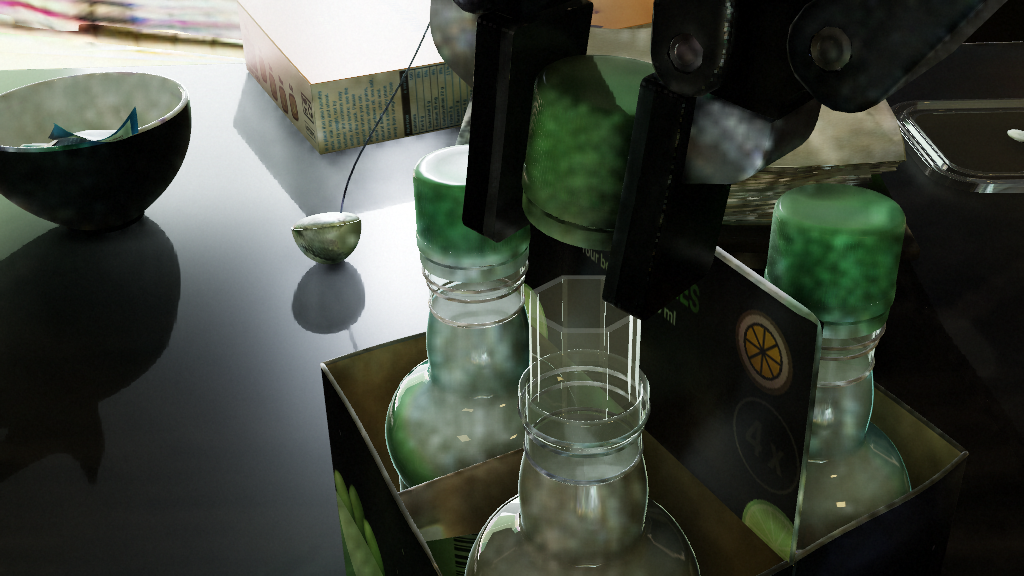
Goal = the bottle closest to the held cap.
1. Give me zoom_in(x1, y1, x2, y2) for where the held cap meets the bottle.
zoom_in(440, 90, 790, 440)
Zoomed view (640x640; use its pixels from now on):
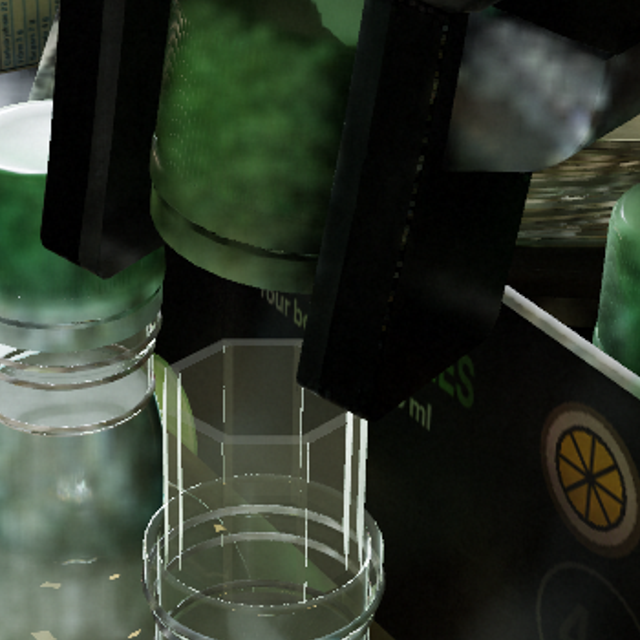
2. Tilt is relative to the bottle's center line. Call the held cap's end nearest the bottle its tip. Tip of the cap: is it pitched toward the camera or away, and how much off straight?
Away, 3°
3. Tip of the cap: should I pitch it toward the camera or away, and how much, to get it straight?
Toward, 3°
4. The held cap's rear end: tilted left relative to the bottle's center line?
no
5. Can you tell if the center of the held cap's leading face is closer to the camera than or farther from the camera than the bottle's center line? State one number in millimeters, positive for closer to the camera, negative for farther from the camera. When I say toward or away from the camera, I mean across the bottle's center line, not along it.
0.6
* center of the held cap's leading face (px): [286, 221]
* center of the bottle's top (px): [264, 389]
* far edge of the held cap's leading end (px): [287, 157]
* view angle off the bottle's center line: 59 degrees
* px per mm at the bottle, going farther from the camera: 5.4
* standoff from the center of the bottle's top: 18.1 mm
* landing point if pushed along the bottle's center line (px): [283, 392]
